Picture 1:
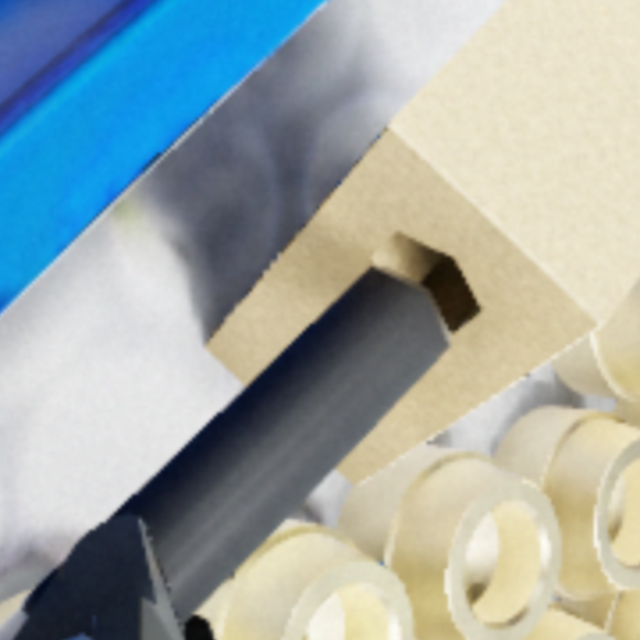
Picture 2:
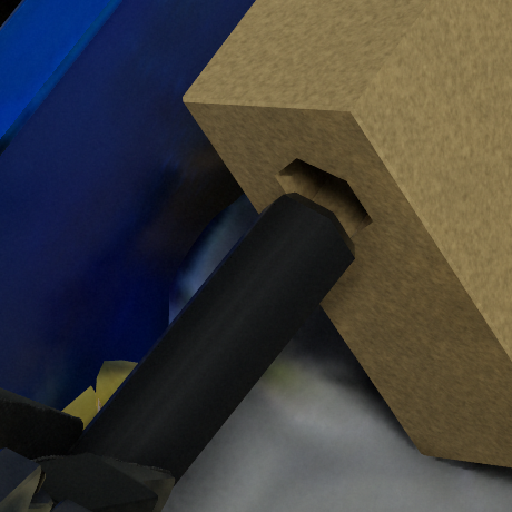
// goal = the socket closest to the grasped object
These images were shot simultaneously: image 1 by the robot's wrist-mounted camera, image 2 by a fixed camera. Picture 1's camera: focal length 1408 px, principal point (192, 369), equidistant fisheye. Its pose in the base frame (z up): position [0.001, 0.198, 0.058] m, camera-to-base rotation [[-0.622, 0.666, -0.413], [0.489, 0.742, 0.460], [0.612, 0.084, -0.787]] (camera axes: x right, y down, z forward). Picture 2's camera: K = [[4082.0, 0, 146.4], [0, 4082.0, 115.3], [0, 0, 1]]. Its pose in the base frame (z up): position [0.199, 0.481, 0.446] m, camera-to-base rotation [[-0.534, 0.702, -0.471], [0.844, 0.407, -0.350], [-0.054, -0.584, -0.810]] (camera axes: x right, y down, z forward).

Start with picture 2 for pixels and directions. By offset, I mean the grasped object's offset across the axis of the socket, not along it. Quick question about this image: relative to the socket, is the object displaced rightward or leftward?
It's displaced rightward.

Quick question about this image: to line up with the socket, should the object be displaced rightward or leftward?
It should be displaced leftward.

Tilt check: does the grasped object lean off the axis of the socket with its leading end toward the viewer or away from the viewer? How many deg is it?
2° toward

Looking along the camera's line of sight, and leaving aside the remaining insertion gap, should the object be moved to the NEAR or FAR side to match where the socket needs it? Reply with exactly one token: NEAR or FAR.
NEAR

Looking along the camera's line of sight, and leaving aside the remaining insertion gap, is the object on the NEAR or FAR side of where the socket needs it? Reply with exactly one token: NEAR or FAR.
FAR
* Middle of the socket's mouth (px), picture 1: (426, 283)
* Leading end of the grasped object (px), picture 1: (407, 308)
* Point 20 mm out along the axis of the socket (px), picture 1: (340, 384)
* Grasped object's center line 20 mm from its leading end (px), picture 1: (312, 403)
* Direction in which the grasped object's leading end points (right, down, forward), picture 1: [0.66, -0.62, 0.42]
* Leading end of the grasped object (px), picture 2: (316, 224)
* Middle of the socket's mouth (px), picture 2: (323, 198)
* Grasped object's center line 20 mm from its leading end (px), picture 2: (241, 317)
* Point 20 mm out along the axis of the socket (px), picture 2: (255, 292)
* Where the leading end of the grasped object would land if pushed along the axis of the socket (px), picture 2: (329, 205)
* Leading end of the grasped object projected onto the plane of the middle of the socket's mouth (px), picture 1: (423, 289)

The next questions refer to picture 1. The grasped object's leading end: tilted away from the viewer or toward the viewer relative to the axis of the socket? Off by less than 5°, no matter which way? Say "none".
none

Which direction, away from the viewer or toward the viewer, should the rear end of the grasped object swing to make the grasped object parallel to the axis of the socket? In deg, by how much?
1° away
